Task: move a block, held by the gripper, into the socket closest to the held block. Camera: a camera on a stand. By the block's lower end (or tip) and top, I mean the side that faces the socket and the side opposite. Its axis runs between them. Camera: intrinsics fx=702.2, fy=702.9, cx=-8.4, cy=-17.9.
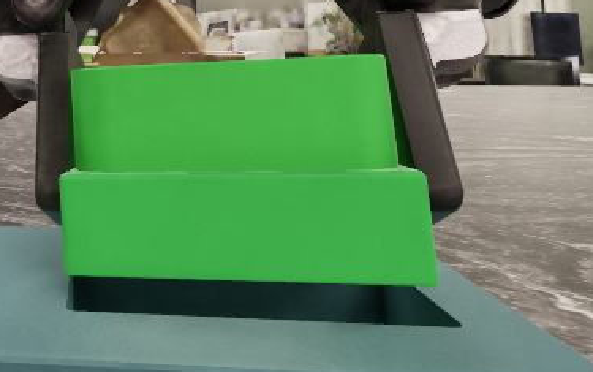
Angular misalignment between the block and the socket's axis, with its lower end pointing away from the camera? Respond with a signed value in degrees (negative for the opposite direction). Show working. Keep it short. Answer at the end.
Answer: If it were straight, the block would be seen about 73° from end-on
It's seen about 78° from end-on
Its top leans 78 - 73 = 5° further from the camera, so its lower end points nearer to the camera
=> -5

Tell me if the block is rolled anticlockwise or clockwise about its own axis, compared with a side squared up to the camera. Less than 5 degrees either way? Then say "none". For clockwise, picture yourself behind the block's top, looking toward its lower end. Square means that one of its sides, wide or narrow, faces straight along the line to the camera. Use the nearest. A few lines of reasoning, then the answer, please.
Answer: Across its lower end, its midline runs from (76, 257) to (414, 265)
Square to the camera, that would run from (77, 256) to (415, 266)
So it's rolled about 2° anticlockwise
=> none

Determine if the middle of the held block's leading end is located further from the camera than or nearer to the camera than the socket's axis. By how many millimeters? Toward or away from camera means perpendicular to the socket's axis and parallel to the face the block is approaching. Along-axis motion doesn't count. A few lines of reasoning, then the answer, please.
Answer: Lower end at (235, 261), socket at (237, 283)
Gap along the axis ≈ 4.9 mm
Pushed straight in, it lands at (236, 286)
Its miss has a component of 3.5 px nearer to the camera
Scale that way ≈ 1.74 px/mm
Offset = 3.5 / 1.74 = 2.0 mm
=> nearer, 2.0 mm

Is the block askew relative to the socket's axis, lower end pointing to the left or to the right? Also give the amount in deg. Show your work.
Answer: Lower end at (235, 261)
30 mm back along its center line: (221, 107)
If it were straight, that would be at (229, 107)
The difference has a component of 8.4 px to the left
At about 5.19 px/mm, that's 8.4 / 5.19 = 1.6 mm
Its top leans asin(1.6 / 30) = 3° that way, so its lower end points to the right
=> right, 3 degrees

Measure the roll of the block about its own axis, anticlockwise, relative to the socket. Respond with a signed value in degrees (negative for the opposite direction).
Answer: -8
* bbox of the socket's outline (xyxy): [66, 250, 466, 327]
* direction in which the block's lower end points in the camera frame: [0.04, 0.98, -0.17]
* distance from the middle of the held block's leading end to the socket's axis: 2.0 mm
